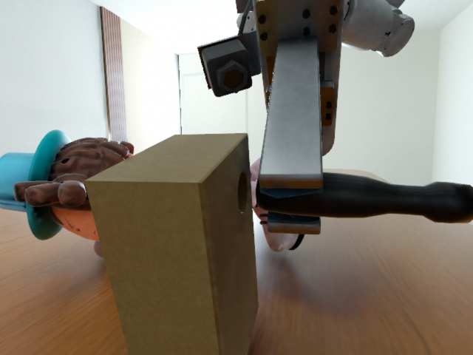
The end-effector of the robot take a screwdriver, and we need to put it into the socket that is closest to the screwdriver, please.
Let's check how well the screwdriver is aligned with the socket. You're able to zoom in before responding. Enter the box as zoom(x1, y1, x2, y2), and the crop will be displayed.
zoom(230, 90, 460, 320)
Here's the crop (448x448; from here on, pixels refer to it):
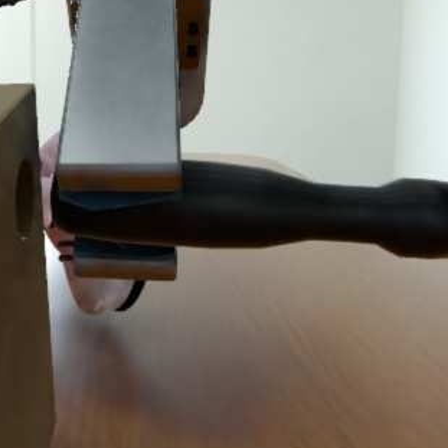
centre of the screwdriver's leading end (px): (51, 194)
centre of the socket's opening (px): (25, 198)
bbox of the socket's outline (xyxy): [15, 157, 34, 239]
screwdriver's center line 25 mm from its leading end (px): (190, 203)
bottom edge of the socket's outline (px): (24, 240)
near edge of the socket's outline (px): (15, 198)
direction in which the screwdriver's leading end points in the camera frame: [-0.96, -0.05, 0.27]
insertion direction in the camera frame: [-0.97, -0.01, 0.25]
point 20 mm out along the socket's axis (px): (129, 200)
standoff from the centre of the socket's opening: 6.0 mm
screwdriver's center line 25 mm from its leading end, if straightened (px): (190, 197)
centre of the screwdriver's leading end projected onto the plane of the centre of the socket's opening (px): (20, 193)
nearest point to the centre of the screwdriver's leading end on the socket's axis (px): (55, 199)
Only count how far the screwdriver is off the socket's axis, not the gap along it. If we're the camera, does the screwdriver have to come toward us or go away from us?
away from us
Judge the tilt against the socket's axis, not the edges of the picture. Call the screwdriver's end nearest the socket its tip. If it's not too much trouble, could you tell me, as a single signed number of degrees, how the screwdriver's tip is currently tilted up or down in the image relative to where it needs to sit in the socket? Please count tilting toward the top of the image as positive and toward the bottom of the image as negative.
+2°
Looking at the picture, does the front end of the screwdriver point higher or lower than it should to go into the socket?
higher
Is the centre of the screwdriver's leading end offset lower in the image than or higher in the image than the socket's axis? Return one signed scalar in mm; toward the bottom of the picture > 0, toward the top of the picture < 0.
-0.9
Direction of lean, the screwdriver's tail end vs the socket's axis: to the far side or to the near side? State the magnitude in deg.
1° to the near side
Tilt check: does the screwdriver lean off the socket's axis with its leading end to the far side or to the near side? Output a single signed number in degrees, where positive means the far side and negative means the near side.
1
